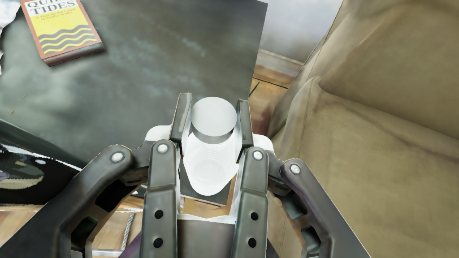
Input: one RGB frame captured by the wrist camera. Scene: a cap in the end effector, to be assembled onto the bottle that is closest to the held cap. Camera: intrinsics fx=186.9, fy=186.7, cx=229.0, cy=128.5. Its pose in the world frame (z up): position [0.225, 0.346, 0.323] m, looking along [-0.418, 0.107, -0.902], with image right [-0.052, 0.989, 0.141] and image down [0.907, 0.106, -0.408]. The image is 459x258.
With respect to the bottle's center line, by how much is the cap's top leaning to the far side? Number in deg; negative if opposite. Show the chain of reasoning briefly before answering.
Bottom at (212, 124)
10 mm back along its center line: (213, 117)
If it were straight, that would be at (213, 118)
The difference has a component of 1.0 px to the far side
At about 1.38 px/mm, that's 1.0 / 1.38 = 0.7 mm
Its top leans asin(0.7 / 10) = 4° that way, so its bottom points to the near side
So: +4

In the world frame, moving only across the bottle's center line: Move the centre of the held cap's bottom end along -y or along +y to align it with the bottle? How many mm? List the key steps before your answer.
Move right ≈ 4.4 mm, along [0.08, 1.00, 0.00]
Move to the far side ≈ -0.1 mm, along [-1.00, 0.08, 0.00]
y: 4.4 × 1.0 + -0.1 × 0.08 = 4.4 mm
So: +y, 4.4 mm

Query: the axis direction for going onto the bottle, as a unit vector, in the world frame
[0.00, 0.00, -1.00]
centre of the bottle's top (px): (217, 131)
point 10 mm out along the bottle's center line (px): (219, 125)
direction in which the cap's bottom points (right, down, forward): [-0.14, 0.47, 0.87]
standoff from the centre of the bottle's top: 9.4 mm
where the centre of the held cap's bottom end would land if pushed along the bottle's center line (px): (212, 130)
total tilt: 4 degrees
